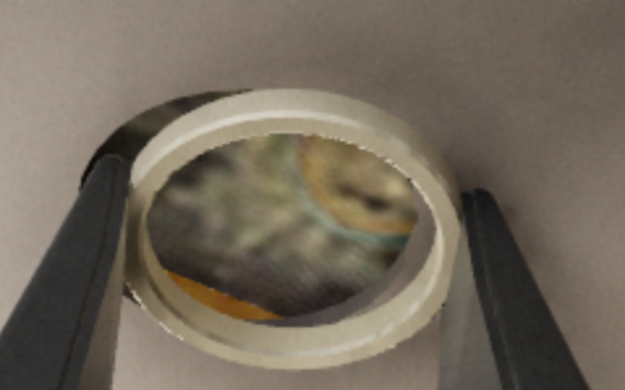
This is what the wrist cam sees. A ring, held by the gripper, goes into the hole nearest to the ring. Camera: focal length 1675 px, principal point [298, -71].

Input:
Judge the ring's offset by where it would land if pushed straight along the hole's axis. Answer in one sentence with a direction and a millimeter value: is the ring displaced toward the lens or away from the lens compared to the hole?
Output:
It is displaced 2 mm toward the lens.
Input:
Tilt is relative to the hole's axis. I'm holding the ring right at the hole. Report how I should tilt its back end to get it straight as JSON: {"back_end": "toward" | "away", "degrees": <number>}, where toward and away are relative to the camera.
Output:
{"back_end": "away", "degrees": 1.7}
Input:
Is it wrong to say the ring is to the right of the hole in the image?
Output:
No
